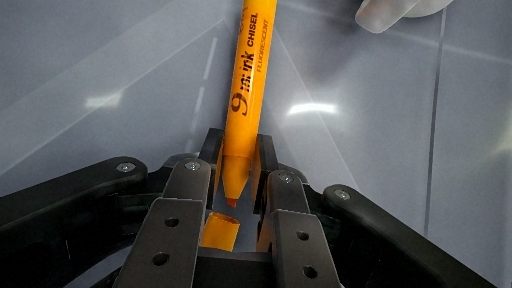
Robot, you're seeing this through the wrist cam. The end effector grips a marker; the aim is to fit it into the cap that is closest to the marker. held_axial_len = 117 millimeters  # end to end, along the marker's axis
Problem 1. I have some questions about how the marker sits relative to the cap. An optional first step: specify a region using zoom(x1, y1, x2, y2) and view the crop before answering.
zoom(180, 140, 280, 240)
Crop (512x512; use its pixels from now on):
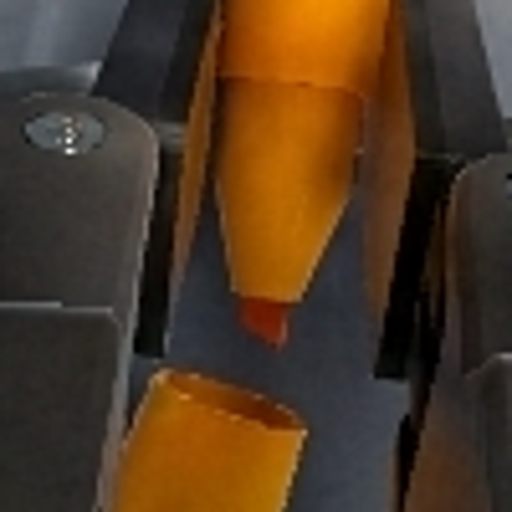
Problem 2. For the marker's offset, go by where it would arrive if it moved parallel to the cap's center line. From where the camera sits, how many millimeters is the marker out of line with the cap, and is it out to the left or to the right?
1.4 mm, to the right
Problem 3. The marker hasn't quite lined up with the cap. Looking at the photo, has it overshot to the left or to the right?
It has overshot to the right.
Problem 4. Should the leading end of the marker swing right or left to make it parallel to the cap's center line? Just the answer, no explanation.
Left
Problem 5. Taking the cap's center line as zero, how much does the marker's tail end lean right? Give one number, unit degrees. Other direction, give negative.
-12
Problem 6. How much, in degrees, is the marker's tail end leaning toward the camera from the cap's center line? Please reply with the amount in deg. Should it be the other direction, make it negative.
+2
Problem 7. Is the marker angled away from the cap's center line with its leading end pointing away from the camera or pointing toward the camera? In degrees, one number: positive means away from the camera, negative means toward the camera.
+2
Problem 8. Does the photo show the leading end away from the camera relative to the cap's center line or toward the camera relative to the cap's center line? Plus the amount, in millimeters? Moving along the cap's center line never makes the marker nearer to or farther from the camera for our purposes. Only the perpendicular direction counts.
Can't tell exactly from this view: somewhere between 8.0 mm toward and 4.0 mm away. A closer look or another angle would help.
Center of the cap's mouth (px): (230, 399)
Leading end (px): (264, 346)
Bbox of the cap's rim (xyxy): [165, 374, 295, 426]
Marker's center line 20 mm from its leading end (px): (293, 146)
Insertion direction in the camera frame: [-0.33, 0.93, -0.14]
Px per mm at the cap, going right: 10.1
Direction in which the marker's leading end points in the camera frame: [-0.13, 0.99, -0.10]
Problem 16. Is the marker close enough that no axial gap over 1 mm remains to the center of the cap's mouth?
No
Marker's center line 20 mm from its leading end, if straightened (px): (331, 156)
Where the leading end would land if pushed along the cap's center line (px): (244, 402)
